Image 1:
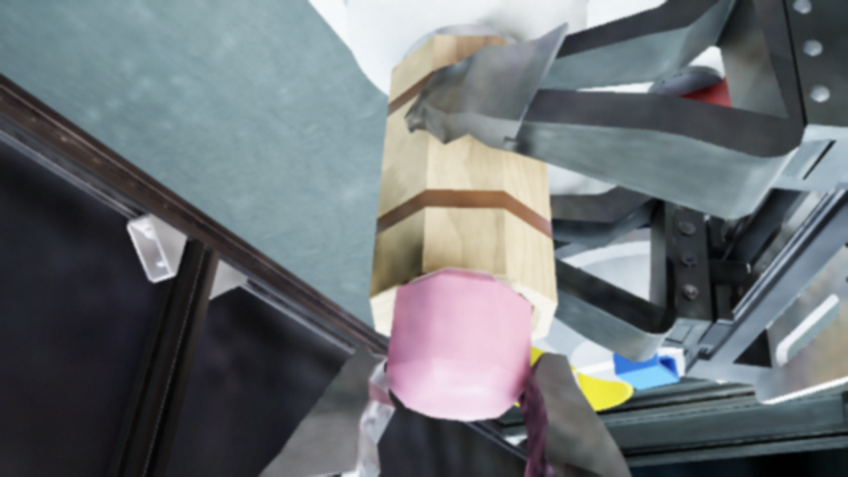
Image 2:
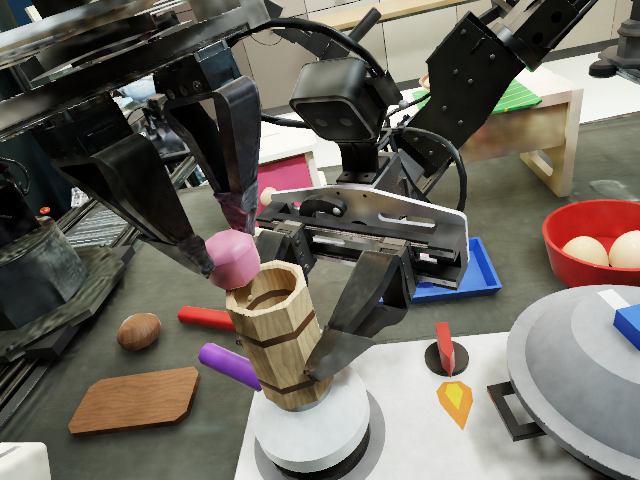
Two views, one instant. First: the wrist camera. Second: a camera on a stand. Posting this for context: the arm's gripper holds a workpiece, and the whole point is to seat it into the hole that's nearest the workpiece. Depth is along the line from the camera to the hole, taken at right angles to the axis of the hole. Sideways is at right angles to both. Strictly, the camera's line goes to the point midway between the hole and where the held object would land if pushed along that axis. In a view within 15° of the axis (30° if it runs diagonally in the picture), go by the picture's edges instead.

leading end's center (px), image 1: (462, 288)
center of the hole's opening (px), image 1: (461, 318)
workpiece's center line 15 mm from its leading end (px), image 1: (457, 356)
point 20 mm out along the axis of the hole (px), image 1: (460, 401)
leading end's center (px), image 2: (238, 276)
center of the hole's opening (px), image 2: (265, 286)
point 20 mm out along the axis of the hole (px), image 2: (253, 255)
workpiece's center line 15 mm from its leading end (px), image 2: (229, 255)
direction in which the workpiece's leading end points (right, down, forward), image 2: [0.21, 0.78, 0.59]
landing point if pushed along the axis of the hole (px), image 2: (239, 279)
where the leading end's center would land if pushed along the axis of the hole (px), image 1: (462, 280)
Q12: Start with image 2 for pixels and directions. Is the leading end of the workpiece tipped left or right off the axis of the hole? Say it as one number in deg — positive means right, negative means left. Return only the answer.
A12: 1
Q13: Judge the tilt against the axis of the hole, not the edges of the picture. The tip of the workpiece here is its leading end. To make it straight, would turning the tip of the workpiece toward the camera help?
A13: Yes
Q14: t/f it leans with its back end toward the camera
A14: true
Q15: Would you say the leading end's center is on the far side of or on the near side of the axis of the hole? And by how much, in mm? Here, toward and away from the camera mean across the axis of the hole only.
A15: far side, 15 mm
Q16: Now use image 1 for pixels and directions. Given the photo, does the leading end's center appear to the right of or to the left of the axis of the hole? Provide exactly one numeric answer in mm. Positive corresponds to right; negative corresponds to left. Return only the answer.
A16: 0
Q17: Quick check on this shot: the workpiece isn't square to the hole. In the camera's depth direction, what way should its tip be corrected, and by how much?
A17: Away from the camera, 2°
